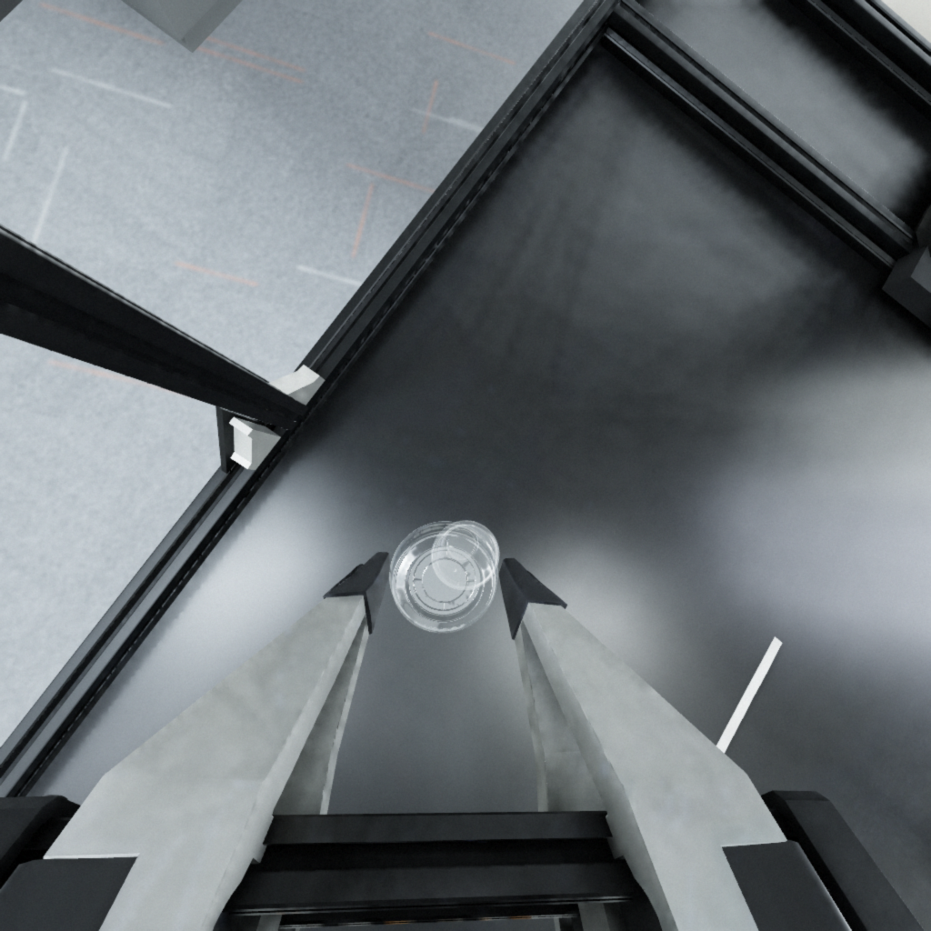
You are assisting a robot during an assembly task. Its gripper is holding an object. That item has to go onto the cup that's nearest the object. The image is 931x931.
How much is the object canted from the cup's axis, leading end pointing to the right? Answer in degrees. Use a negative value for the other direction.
+1
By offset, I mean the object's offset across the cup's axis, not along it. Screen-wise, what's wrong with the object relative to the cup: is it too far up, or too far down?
It's too far up on the screen.
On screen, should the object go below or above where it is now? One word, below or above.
below
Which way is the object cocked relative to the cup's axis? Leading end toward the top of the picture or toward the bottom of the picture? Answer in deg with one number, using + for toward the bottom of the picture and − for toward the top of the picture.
-7
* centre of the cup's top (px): (465, 555)
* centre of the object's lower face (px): (444, 575)
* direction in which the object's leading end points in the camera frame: [-0.07, -0.07, 0.99]
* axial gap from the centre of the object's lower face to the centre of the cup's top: 58.5 mm
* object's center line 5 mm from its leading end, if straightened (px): (444, 579)
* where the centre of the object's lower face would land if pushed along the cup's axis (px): (441, 545)
